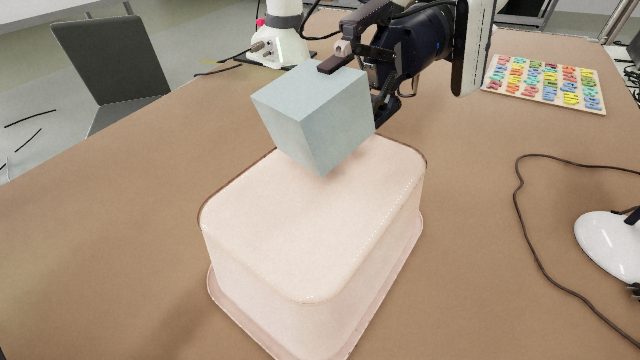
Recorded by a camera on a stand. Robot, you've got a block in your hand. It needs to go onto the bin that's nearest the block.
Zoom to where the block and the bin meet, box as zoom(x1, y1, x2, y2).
zoom(160, 0, 500, 340)
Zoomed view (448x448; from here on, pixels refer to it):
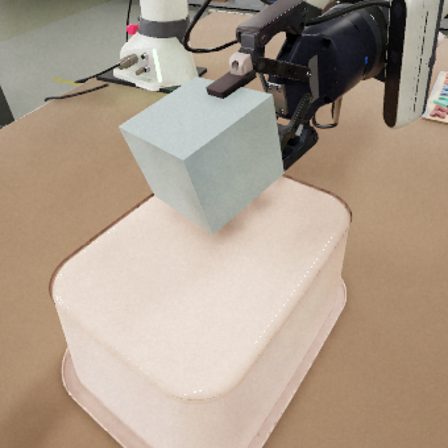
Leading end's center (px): (217, 185)
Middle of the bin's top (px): (213, 241)
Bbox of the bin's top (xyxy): [58, 159, 341, 388]
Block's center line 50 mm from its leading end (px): (201, 141)
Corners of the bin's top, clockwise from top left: (58, 281), (217, 159), (341, 207), (204, 388)
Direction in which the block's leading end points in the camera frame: [0.27, 0.64, 0.72]
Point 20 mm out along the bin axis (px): (212, 225)
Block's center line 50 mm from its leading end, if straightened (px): (216, 137)
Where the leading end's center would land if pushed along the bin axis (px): (217, 219)
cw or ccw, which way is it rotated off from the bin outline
cw
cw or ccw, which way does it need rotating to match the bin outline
ccw
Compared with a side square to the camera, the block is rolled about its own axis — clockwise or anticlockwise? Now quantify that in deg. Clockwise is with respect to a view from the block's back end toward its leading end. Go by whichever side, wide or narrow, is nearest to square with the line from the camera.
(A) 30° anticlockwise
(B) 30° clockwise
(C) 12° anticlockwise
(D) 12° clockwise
A
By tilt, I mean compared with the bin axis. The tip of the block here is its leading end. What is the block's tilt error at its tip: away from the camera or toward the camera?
The tip is off by 4° away from the camera.
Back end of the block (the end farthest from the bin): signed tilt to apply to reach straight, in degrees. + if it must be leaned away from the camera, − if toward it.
4°
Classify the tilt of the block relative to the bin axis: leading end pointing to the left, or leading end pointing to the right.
Right
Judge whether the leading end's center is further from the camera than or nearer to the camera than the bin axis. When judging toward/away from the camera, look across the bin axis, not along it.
Further
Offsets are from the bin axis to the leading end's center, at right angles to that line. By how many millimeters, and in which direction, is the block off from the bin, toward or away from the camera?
31.9 mm away from the camera
